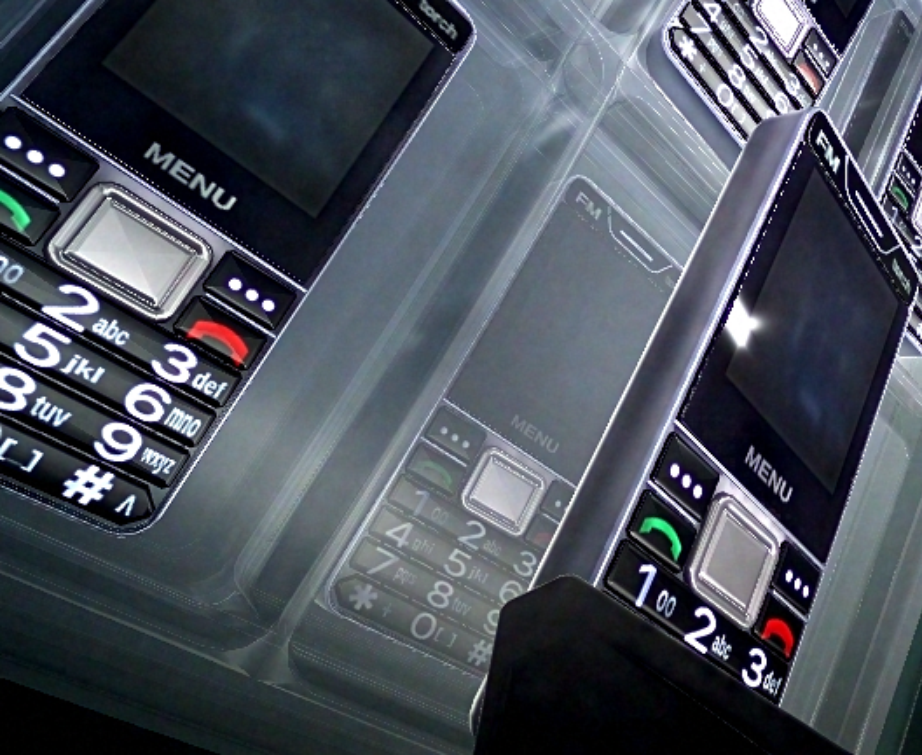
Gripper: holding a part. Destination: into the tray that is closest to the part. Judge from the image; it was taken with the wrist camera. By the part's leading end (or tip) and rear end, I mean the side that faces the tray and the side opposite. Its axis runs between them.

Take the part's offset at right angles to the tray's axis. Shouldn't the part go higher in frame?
Yes
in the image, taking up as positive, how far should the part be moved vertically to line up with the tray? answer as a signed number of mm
+1.2 mm
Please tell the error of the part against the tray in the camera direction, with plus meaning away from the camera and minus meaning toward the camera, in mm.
-12.3 mm
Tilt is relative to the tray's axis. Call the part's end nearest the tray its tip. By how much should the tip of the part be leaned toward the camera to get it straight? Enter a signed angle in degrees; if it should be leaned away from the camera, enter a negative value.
-8°
